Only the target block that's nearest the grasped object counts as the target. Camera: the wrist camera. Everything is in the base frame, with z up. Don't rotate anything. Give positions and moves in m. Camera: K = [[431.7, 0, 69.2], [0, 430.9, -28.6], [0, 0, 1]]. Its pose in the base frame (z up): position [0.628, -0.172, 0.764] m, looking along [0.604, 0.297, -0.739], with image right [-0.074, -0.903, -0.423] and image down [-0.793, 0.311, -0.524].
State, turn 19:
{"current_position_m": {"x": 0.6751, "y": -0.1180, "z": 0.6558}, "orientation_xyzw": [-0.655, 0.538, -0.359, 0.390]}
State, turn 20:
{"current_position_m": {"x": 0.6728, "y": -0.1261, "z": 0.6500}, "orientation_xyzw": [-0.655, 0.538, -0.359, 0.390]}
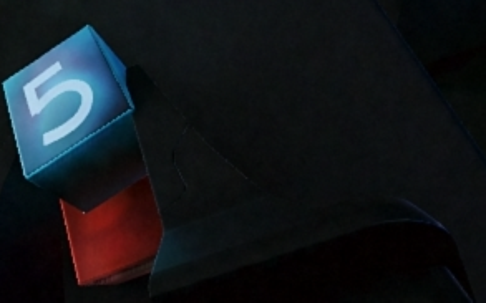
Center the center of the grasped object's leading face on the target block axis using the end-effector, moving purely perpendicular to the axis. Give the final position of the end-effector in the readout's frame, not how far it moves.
{"x": 0.6562, "y": -0.1217, "z": 0.6500}

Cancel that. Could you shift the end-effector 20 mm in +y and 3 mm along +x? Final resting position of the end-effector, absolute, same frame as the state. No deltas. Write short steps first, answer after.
Now at {"x": 0.6728, "y": -0.1261, "z": 0.6500}
Move by {"x": 0.0030, "y": 0.0200, "z": 0.0000}
x: 0.6728 + 0.0030 = 0.6758
y: -0.1261 + 0.0200 = -0.1061
z: 0.6500 + 0.0000 = 0.6500
=> {"x": 0.6758, "y": -0.1061, "z": 0.6500}

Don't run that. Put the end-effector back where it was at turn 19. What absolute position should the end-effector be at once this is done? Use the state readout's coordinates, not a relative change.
{"x": 0.6751, "y": -0.1180, "z": 0.6558}
